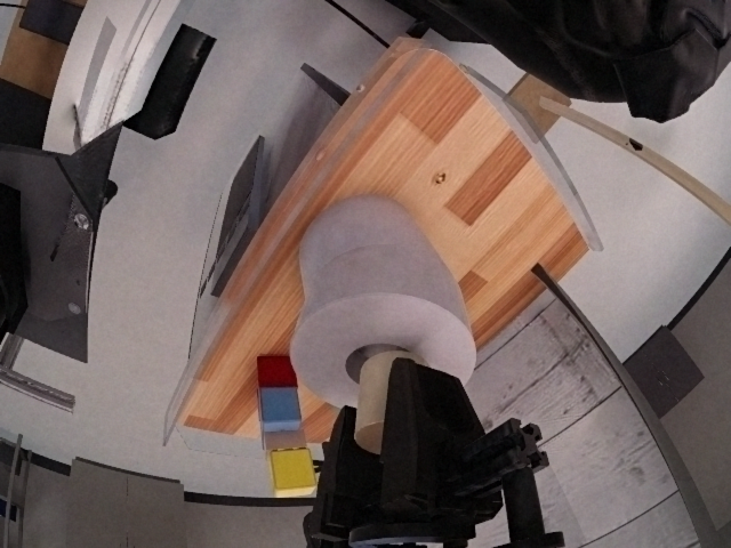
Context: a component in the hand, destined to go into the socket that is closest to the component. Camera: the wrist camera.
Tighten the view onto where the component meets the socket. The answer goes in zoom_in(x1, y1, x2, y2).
zoom_in(310, 270, 480, 440)
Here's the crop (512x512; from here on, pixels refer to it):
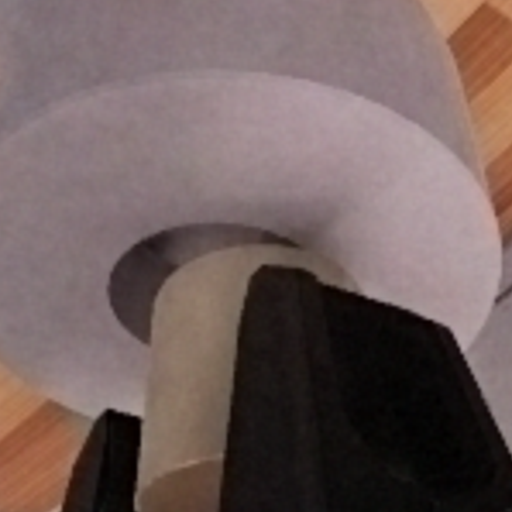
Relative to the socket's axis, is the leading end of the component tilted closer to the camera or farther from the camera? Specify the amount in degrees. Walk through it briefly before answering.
Leading end at (259, 313)
10 mm back along its center line: (260, 375)
If it were straight, that would be at (259, 375)
The difference has a component of 0.1 px farther from the camera
At about 4.59 px/mm, that's 0.1 / 4.59 = 0.0 mm
Its back end leans asin(0.0 / 10) = 0° that way
=> 0°
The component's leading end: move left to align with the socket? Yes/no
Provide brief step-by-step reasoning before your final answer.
Leading end at (259, 313), socket at (218, 299)
Gap along the axis ≈ 4.2 mm
Pushed straight in, it lands at (260, 288)
Its miss has a component of 41.3 px right
Scale that way ≈ 7.46 px/mm
Offset = 41.3 / 7.46 = 5.5 mm
=> Yes
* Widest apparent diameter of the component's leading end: 212 px
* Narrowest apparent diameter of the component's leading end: 131 px
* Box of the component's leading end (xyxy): [153, 241, 365, 373]
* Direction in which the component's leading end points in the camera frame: [0.06, -0.55, 0.83]
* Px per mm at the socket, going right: 7.4
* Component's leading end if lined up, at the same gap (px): (217, 323)
